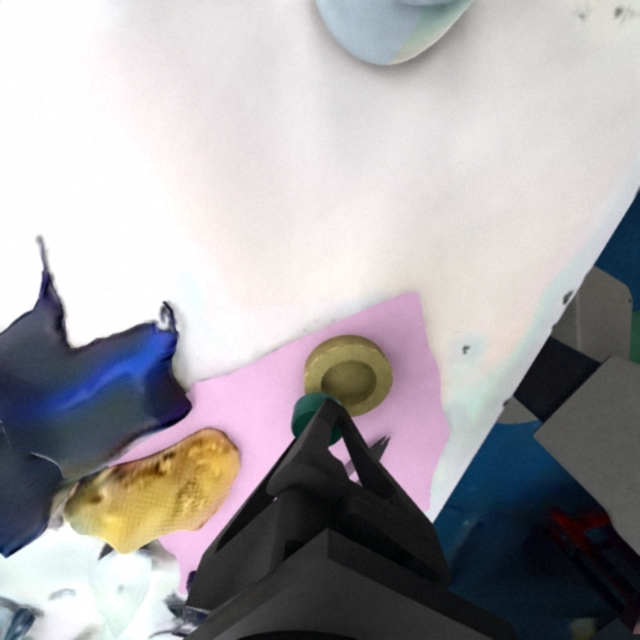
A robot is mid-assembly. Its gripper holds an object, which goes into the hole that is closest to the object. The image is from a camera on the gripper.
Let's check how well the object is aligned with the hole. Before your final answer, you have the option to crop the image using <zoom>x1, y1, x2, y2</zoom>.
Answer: <zoom>210, 310, 400, 500</zoom>
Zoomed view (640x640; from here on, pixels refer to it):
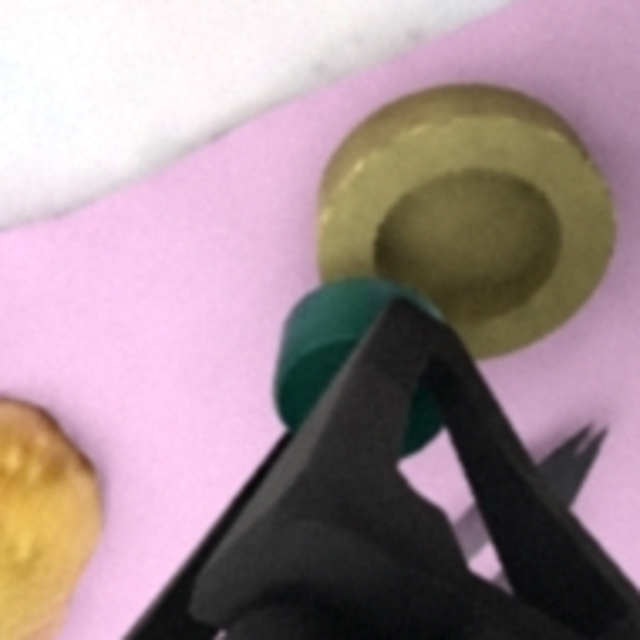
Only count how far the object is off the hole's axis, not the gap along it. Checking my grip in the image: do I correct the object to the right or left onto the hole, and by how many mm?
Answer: Right, 23.5 mm
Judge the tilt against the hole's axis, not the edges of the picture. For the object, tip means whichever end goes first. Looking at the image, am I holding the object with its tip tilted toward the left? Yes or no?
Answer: No
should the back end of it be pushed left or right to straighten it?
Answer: right
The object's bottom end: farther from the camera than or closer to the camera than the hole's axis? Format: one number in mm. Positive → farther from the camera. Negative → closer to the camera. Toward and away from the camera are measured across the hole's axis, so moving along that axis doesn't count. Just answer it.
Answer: +15.0
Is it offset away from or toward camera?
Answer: Away
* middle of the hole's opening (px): [468, 249]
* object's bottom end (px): [365, 346]
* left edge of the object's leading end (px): [281, 355]
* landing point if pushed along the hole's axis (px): [363, 329]
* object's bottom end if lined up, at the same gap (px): [472, 265]
